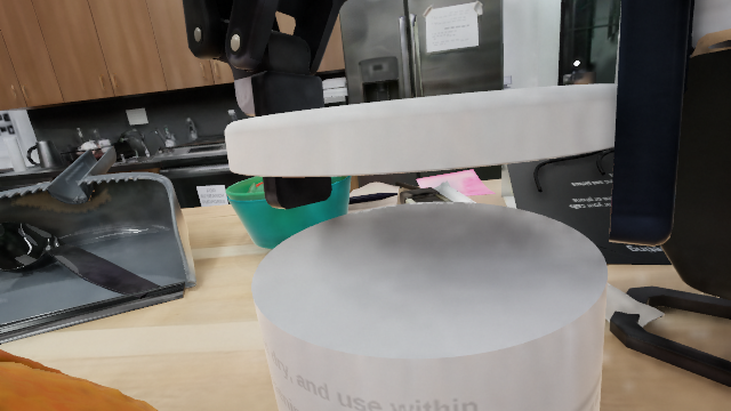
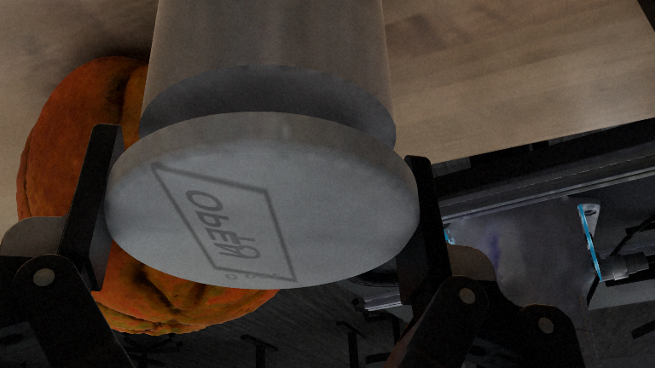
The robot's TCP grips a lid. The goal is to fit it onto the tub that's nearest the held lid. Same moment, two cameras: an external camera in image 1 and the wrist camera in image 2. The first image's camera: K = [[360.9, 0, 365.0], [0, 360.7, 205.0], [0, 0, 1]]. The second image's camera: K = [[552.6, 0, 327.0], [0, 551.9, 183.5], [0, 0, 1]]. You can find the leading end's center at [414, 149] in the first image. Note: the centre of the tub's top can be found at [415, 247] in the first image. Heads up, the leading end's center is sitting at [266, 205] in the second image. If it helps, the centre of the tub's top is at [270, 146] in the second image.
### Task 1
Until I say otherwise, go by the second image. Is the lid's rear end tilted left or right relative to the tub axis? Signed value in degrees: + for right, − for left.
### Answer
0
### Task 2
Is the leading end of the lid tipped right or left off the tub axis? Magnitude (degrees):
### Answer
0°
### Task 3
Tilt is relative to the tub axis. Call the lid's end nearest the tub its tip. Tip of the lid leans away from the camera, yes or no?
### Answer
Yes
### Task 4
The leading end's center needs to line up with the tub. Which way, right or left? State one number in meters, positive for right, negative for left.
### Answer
0.001
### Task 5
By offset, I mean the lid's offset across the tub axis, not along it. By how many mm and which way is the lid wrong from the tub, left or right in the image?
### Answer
1 mm left
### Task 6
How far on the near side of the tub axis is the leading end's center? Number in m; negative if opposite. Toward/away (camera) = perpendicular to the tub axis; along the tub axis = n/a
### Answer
0.005
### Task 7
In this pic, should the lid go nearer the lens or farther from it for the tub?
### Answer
Farther
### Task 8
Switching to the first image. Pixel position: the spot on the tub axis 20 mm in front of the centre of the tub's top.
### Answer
[407, 161]
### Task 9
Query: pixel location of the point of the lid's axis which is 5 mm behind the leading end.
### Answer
[413, 126]
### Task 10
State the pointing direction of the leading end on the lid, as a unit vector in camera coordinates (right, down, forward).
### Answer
[0.09, 0.97, 0.22]
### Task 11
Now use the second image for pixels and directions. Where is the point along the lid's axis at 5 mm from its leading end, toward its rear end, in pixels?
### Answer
[266, 222]
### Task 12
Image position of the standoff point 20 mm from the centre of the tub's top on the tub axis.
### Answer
[269, 208]
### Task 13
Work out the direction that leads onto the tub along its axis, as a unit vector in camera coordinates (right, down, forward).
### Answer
[-0.04, -0.88, 0.47]
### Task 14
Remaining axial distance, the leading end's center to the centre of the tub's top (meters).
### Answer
0.022 m
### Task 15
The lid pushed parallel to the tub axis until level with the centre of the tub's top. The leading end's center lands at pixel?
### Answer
[267, 136]
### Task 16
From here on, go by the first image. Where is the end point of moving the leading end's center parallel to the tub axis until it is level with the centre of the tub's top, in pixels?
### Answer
[421, 238]
